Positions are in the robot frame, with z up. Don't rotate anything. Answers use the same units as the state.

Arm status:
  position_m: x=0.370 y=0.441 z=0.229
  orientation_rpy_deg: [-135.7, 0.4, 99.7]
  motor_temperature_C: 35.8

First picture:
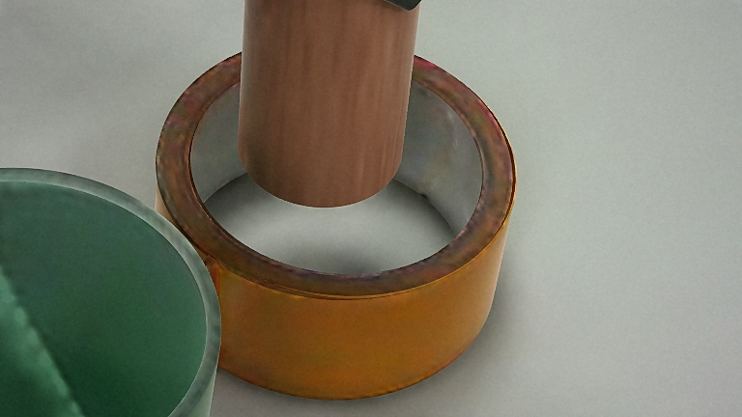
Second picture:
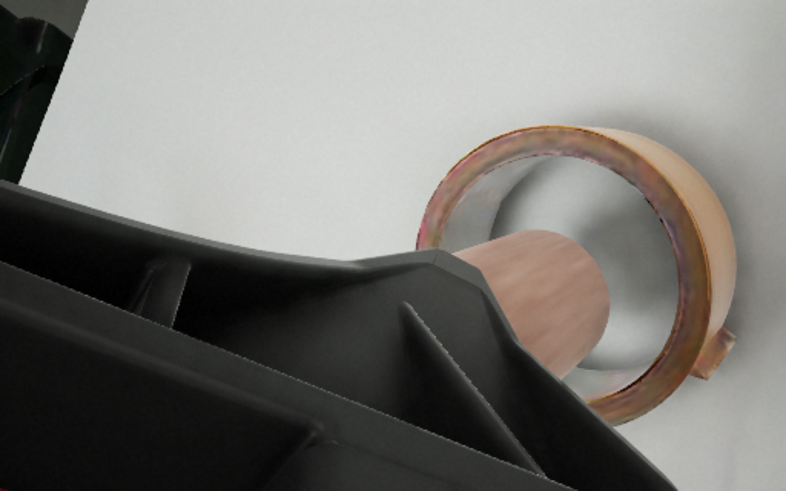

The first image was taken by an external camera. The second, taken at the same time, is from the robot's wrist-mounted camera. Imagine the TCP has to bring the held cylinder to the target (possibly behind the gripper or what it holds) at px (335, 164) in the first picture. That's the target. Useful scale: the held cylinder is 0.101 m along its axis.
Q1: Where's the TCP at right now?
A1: x=0.370 y=0.441 z=0.229
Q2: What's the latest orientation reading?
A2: [-135.7, 0.4, 99.7]
